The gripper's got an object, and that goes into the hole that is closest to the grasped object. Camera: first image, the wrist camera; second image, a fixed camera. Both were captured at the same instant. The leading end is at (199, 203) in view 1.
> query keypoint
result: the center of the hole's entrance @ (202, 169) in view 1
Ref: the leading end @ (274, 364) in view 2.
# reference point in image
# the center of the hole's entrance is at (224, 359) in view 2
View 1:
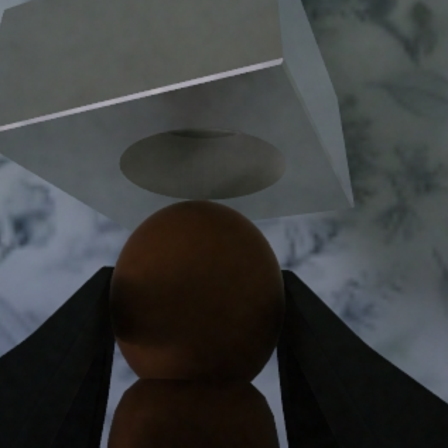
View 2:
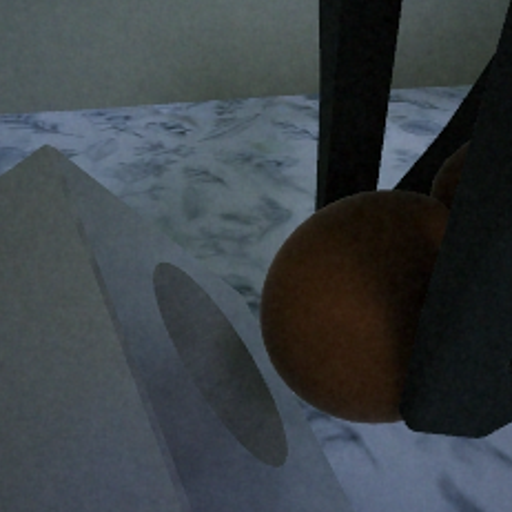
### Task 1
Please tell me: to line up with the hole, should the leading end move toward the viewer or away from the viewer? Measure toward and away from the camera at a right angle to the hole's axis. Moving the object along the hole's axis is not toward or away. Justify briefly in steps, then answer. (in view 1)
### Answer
View 1: leading end at (199, 203), hole at (202, 169)
View 2: leading end at (274, 364), hole at (224, 359)
Let g be the gap along the axis, d the offset away from view 1's camera, and s the offset to the right in view 1
s ≈ -0.7 mm
In view 1 it looks 7.7 mm out along the axis: 0.91 g + 0.42 d = 7.7
In view 2 it looks 5.1 mm across the axis (down is positive): 0.73 d - 0.68 s = 5.1
Solving: g = 5.5 mm, d = 6.3 mm
Answer: Toward
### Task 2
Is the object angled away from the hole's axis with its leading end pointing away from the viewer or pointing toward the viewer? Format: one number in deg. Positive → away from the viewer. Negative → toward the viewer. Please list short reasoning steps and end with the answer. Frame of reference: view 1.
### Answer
If it were straight, the object would be seen about 69° from end-on
It's seen about 72° from end-on
Its back end leans 72 - 69 = 3° away from the viewer, so its leading end points toward the viewer
Answer: -3
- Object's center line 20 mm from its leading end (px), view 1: (197, 297)
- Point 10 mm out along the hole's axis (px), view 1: (202, 212)
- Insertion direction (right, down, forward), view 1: [0.02, -0.85, 0.53]
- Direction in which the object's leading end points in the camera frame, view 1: [0.03, -0.88, 0.48]
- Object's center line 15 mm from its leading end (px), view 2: (354, 319)
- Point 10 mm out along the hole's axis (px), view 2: (276, 325)
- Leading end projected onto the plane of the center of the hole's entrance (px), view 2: (245, 382)
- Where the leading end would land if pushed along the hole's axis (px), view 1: (199, 180)
